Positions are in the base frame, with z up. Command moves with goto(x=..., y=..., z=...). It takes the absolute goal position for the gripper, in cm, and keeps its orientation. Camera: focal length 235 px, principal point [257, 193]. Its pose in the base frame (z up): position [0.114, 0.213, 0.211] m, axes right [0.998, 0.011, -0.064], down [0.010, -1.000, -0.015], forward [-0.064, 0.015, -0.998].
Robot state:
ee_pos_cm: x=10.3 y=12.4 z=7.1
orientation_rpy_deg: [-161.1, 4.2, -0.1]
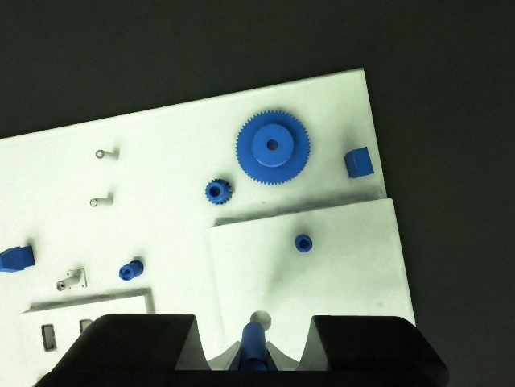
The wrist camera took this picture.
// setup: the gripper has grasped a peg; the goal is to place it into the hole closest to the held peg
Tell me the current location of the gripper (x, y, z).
x=10.3 y=12.4 z=7.1
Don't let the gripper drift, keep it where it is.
goto(x=10.3, y=12.4, z=7.1)
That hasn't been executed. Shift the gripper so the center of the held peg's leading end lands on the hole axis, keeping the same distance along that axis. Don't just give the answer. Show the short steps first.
Now at x=10.3 y=12.4 z=7.1
Move by x=0.4 y=-0.5 z=0.0
x: 10.3 + 0.4 = 10.7
y: 12.4 - 0.5 = 11.9
z: 7.1 + 0.0 = 7.1
=> goto(x=10.7, y=11.9, z=7.1)
